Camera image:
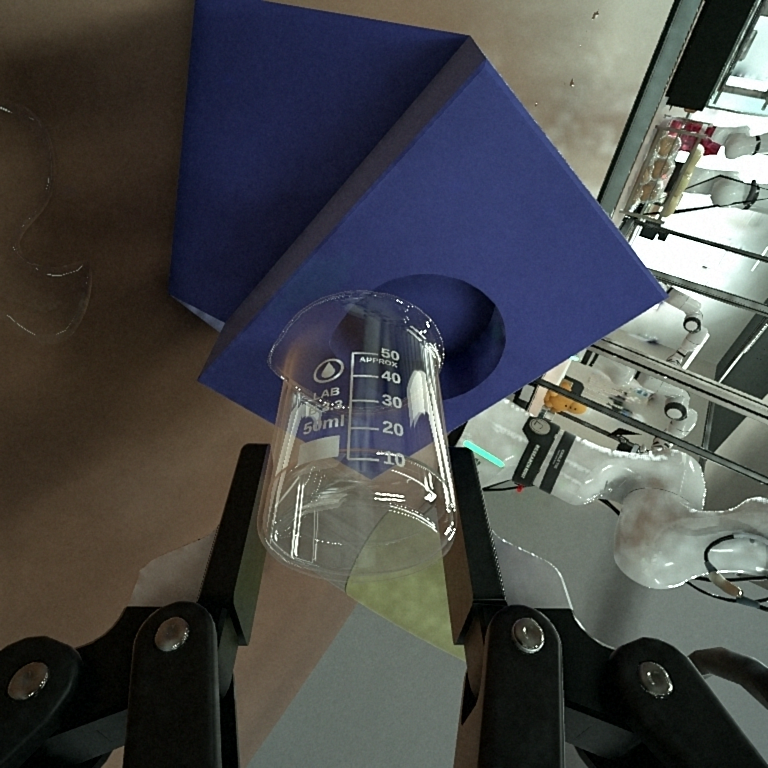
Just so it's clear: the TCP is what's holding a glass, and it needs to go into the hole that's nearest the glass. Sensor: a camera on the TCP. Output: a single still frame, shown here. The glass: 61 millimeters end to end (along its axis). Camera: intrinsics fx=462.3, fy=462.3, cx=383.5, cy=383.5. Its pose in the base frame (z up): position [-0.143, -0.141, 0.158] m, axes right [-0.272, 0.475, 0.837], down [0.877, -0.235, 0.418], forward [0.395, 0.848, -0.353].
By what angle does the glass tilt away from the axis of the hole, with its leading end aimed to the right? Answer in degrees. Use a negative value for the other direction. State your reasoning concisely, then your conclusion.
Leading end at [356, 355]
50 mm back along its center line: [350, 503]
If it were straight, that would be at [337, 499]
The difference has a component of 12.7 px to the right
At about 4.45 px/mm, that's 12.7 / 4.45 = 2.9 mm
Its rear end leans asin(2.9 / 50) = 3° that way, so its leading end points to the left
Final answer: -3
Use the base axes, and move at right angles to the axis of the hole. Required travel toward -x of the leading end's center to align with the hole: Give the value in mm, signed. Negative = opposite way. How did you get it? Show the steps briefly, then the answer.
Move to the right ≈ 18.0 mm, along [-0.22, 0.46, 0.86]
Move away from the viewer ≈ -2.5 mm, along [0.92, 0.39, 0.03]
x: 18.0 × -0.22 + -2.5 × 0.92 = -6.3 mm
Final answer: +6.3
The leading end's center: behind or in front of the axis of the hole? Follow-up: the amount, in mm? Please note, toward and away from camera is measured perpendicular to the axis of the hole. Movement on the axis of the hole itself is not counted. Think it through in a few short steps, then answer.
Leading end at [356, 355], hole at [416, 344]
Gap along the axis ≈ 3.9 mm
Pushed straight in, it lands at [357, 347]
Its miss has a component of 6.4 px away from the viewer
Scale that way ≈ 2.56 px/mm
Offset = 6.4 / 2.56 = 2.5 mm
Final answer: 2.5 mm behind
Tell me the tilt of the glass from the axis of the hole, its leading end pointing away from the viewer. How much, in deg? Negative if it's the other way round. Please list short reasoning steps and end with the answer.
If it were straight, the glass would be seen about 40° from end-on
It's seen about 42° from end-on
Its rear end leans 42 - 40 = 2° away from the viewer, so its leading end points toward the viewer
Final answer: -2
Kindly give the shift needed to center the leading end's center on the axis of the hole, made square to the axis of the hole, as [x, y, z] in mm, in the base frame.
[-6.3, 7.3, 15.4]
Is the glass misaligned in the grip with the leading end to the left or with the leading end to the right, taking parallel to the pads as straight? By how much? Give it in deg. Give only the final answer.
0°
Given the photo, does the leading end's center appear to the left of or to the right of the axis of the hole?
left
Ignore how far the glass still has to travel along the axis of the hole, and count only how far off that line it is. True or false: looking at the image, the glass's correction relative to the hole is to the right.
True
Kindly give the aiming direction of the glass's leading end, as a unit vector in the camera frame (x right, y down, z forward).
[-0.02, -0.71, 0.70]
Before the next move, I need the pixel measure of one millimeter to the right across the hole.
3.3
